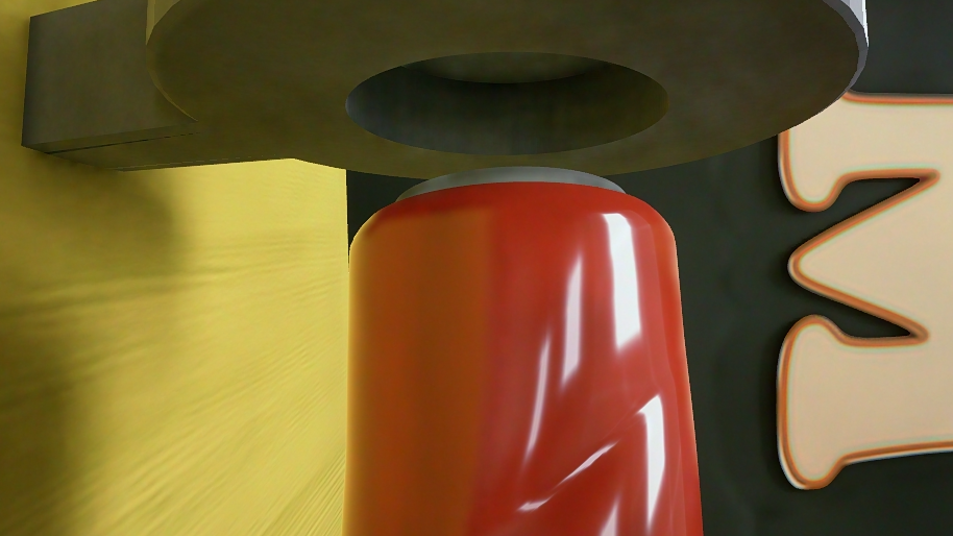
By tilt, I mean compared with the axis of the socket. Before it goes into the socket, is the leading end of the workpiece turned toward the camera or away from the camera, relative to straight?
away
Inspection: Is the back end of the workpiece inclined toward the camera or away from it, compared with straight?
The back end is inclined 8° toward the camera.
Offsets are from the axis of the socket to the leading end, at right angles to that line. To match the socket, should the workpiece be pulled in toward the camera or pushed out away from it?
Pushed out
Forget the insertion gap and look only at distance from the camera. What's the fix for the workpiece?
Move it away from the camera.
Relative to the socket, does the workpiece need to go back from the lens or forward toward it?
Back from the lens, 3.4 mm.
